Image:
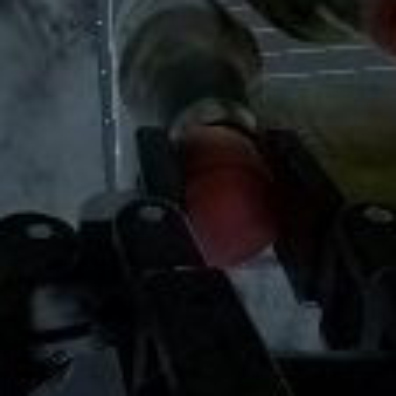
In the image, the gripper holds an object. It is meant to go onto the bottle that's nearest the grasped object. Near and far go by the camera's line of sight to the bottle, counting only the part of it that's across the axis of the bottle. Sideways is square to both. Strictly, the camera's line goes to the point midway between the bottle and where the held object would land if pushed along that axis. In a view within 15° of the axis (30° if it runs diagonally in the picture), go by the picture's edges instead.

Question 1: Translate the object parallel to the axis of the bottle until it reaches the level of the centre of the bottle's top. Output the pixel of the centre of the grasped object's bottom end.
[205, 171]
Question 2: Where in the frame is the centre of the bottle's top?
[222, 164]
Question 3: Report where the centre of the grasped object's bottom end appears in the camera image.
[207, 175]
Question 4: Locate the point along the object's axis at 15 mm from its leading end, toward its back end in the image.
[218, 209]
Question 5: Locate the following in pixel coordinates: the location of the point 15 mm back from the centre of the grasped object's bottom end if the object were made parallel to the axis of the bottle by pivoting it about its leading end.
[216, 203]
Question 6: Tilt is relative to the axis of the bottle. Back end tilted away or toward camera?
away
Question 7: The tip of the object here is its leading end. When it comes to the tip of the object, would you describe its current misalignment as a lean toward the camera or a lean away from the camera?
Toward
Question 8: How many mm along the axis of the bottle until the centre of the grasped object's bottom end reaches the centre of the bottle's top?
2.8 mm
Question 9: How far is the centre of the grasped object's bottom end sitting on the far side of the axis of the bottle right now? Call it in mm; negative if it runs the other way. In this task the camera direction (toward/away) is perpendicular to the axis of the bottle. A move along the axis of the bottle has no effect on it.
0.4
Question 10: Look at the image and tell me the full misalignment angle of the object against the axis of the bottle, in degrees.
6.0°
